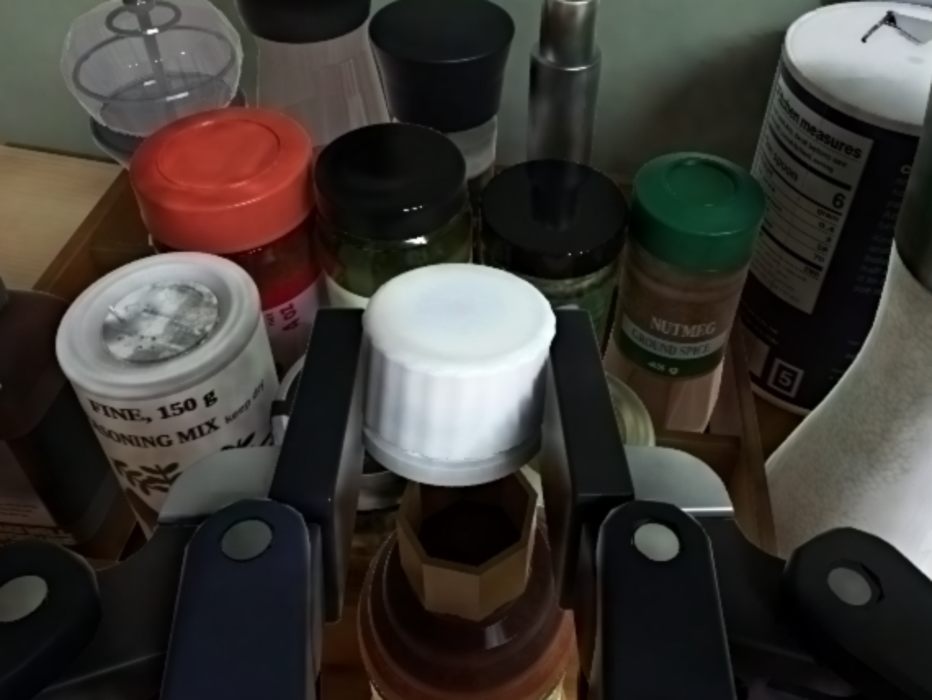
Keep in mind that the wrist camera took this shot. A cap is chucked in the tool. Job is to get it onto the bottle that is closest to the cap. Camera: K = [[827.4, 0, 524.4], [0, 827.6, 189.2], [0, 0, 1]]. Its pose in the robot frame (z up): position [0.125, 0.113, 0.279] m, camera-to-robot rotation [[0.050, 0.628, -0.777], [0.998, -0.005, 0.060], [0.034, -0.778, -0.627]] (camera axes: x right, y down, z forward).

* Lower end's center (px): (454, 413)
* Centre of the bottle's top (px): (467, 504)
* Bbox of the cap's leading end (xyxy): [355, 353, 550, 488]
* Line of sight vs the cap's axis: 48.8 deg
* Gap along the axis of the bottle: 25 mm
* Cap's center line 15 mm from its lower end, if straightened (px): (452, 349)
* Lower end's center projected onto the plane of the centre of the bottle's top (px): (457, 501)
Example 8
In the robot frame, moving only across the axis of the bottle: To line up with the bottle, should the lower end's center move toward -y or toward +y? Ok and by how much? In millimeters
+y, 2 mm
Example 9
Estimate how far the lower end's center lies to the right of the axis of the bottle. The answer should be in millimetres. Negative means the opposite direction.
-2
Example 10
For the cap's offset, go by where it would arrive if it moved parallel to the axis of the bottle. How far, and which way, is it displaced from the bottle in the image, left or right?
2 mm left
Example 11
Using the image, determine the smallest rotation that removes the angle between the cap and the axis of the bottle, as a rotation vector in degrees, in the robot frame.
[3, 13, 0]
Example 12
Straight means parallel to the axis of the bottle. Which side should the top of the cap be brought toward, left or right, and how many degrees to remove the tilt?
Left, 3.6°
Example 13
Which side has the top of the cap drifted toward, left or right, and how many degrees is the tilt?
Right, 3.6°
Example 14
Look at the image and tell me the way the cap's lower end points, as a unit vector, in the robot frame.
[0.22, -0.06, -0.97]
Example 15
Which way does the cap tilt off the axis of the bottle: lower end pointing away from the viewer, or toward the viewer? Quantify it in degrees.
Toward, 12.7 deg
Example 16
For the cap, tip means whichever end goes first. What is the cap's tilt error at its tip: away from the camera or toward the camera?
The tip is off by 12.7° toward the camera.
